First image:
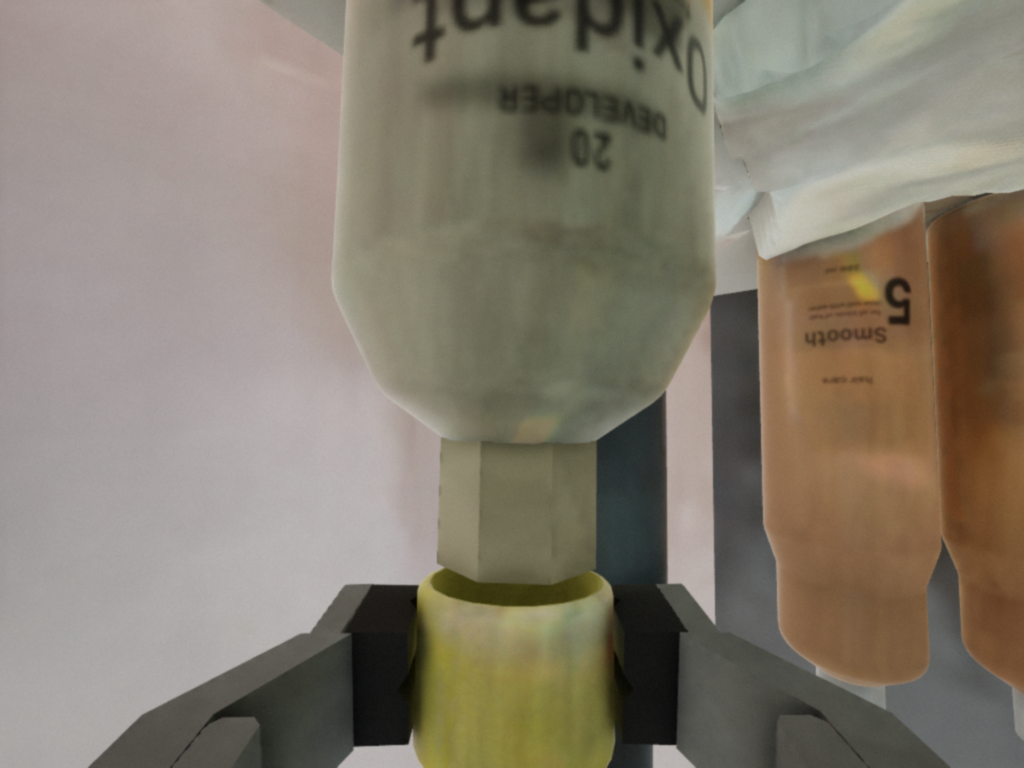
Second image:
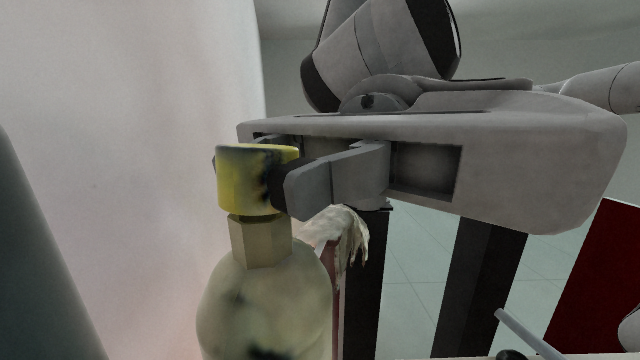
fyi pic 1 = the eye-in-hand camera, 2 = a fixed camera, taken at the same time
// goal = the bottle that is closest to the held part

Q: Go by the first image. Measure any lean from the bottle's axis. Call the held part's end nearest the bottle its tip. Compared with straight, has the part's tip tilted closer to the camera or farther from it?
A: Farther from the camera.

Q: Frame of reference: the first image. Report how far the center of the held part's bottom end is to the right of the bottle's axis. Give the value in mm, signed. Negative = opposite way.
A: 0

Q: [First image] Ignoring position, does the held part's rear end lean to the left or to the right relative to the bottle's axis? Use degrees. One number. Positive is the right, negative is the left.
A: 0
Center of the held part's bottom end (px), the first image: (515,578)
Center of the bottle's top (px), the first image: (517,556)
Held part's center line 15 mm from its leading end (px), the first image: (514,670)
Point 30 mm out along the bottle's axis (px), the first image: (514,733)
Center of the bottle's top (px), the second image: (261,209)
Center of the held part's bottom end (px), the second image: (260,201)
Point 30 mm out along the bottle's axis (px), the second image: (254,142)
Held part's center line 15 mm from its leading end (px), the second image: (259,168)
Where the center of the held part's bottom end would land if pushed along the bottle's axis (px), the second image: (261,209)
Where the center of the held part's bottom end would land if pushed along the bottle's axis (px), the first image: (515,556)
